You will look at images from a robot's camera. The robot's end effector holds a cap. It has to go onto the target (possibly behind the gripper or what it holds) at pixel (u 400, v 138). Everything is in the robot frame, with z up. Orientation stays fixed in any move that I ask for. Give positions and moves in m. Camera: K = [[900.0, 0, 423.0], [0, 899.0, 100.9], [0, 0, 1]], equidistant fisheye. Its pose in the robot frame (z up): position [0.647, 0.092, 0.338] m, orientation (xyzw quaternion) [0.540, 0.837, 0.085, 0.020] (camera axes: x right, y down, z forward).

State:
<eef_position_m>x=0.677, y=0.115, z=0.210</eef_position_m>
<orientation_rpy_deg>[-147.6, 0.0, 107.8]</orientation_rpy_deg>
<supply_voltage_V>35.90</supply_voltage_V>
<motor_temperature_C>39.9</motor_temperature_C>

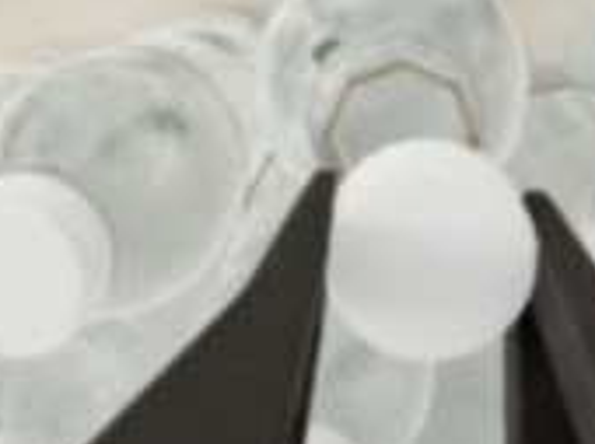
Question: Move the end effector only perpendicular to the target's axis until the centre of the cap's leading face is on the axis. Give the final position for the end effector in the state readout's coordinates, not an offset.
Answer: x=0.666, y=0.106, z=0.210
